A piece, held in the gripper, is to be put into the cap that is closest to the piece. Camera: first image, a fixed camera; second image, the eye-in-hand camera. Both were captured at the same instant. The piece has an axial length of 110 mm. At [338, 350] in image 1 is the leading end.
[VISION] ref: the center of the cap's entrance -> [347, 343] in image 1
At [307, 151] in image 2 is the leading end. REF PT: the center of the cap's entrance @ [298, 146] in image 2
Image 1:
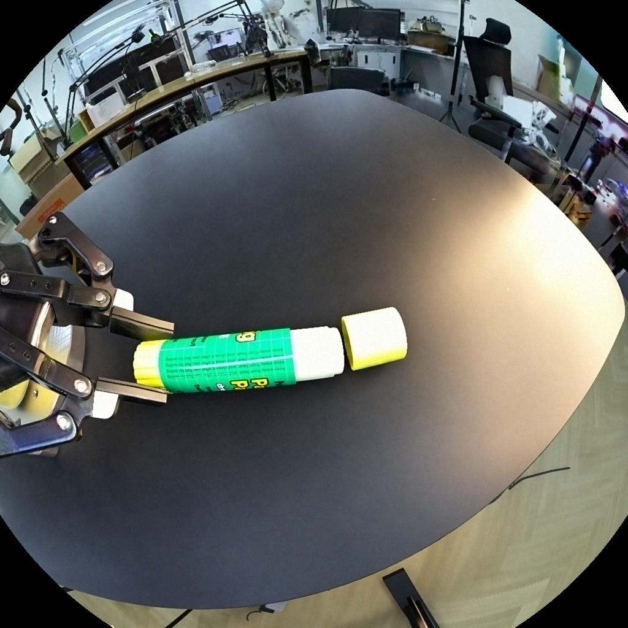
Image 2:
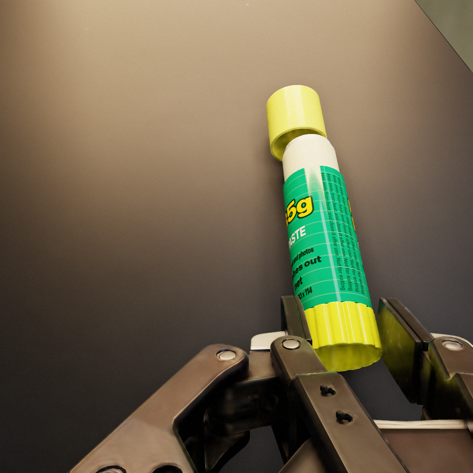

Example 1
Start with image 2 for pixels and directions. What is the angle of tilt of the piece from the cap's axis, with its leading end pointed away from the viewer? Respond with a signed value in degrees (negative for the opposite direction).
9
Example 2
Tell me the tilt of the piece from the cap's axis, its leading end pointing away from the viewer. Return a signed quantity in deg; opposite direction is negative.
9
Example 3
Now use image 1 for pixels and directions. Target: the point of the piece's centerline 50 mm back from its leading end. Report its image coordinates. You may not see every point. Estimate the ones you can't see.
[245, 360]
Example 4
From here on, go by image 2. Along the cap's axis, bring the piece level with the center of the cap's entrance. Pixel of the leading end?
[306, 142]
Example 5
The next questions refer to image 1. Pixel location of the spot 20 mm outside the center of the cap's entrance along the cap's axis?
[311, 351]
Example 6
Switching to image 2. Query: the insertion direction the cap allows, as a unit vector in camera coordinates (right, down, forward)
[-0.05, -0.89, 0.46]
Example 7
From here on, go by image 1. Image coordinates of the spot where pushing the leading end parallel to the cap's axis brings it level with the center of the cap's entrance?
[349, 348]
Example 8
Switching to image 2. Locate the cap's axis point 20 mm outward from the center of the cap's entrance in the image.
[303, 177]
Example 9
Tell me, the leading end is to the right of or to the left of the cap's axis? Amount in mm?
right, 4 mm
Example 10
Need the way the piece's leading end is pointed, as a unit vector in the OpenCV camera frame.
[-0.02, -0.81, 0.58]
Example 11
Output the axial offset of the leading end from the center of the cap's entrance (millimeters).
6 mm
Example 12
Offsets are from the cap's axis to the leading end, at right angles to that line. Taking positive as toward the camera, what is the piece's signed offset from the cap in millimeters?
+2 mm
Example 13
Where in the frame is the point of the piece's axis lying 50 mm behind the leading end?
[320, 229]
